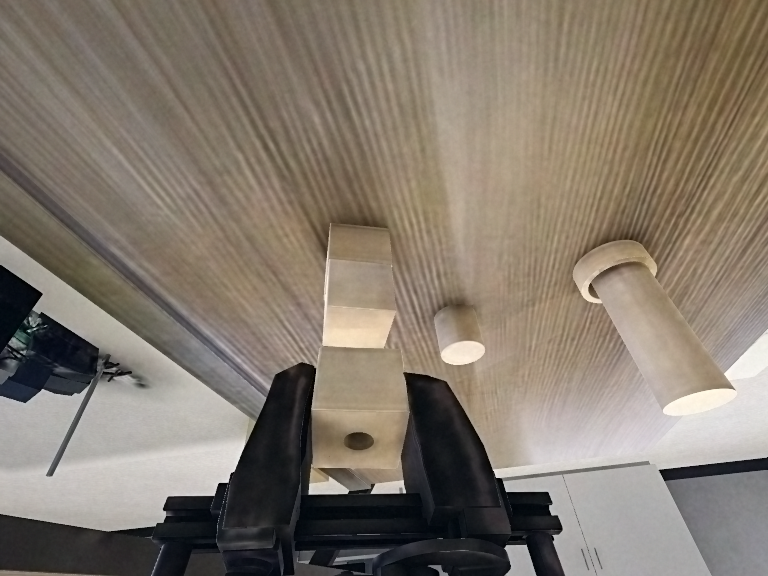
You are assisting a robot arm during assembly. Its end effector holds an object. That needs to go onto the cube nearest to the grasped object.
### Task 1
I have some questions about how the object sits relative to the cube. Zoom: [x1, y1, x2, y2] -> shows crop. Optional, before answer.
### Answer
[200, 140, 520, 460]
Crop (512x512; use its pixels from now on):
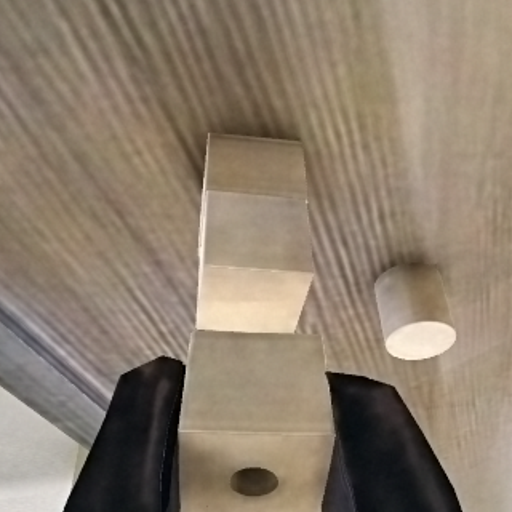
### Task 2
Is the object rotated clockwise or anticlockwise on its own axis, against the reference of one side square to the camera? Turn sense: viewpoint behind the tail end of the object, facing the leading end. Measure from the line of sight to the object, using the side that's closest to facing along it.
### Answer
Clockwise
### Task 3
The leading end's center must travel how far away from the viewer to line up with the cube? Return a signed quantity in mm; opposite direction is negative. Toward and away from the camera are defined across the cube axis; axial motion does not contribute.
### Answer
9.7
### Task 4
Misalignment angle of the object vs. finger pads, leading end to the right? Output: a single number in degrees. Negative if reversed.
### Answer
0
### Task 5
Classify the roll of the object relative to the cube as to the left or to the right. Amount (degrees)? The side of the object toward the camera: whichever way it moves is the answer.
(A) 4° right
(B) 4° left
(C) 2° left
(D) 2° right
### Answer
B
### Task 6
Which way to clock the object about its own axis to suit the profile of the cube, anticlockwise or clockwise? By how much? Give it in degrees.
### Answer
4° clockwise
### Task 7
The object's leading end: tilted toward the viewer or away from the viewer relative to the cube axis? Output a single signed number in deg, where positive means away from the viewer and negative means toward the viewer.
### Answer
15
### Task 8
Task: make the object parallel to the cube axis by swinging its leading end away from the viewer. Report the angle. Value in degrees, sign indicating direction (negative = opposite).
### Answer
-15
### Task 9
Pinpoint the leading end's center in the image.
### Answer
[253, 377]
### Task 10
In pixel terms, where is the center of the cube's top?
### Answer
[252, 304]
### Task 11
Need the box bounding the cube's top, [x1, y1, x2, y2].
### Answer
[194, 266, 315, 335]
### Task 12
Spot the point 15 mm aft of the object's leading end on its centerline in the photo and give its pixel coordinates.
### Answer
[252, 430]
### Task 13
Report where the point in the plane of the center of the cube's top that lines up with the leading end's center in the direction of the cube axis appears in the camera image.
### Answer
[251, 283]
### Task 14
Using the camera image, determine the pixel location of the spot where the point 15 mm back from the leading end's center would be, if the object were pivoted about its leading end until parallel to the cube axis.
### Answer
[253, 440]
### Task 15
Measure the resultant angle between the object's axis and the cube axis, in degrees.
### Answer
15
